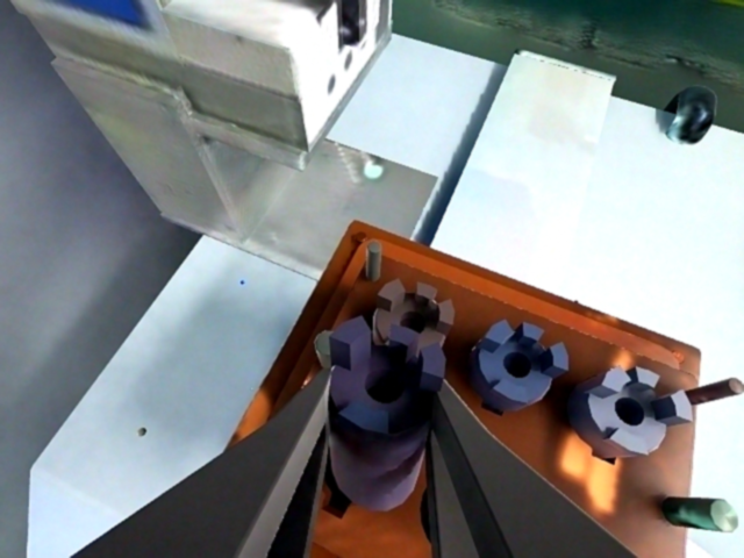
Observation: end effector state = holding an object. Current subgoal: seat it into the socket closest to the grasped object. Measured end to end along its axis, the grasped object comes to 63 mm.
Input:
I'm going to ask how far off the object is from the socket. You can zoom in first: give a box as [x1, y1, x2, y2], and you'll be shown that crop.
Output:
[230, 248, 540, 558]
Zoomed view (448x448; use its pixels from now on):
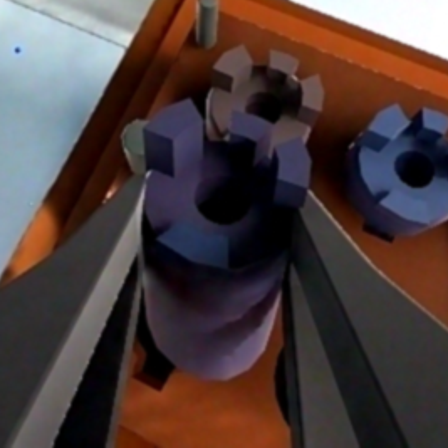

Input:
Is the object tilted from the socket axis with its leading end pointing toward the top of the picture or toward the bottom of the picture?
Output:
Down

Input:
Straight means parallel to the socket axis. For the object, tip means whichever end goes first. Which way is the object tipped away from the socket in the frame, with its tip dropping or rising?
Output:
dropping

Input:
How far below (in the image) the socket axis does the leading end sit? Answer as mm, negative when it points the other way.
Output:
0

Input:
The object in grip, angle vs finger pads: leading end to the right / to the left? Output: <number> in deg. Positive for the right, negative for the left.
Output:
0

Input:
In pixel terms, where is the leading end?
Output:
[209, 315]

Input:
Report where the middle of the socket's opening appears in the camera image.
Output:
[174, 315]

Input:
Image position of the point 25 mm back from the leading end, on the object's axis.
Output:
[213, 266]

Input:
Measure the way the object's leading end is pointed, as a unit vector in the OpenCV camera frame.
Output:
[-0.02, 0.72, 0.69]

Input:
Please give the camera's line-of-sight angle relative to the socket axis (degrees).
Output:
3

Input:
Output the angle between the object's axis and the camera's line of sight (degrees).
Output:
22

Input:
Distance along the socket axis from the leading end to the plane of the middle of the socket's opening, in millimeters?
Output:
Can't tell exactly when looking along the axis: about 3 to 21 mm. A look from the side would help.

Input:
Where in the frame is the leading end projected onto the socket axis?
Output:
[173, 313]

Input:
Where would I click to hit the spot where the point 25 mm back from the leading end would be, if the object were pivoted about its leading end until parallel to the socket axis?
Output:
[212, 310]

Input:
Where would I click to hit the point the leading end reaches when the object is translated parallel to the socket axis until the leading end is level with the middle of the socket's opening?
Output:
[208, 317]
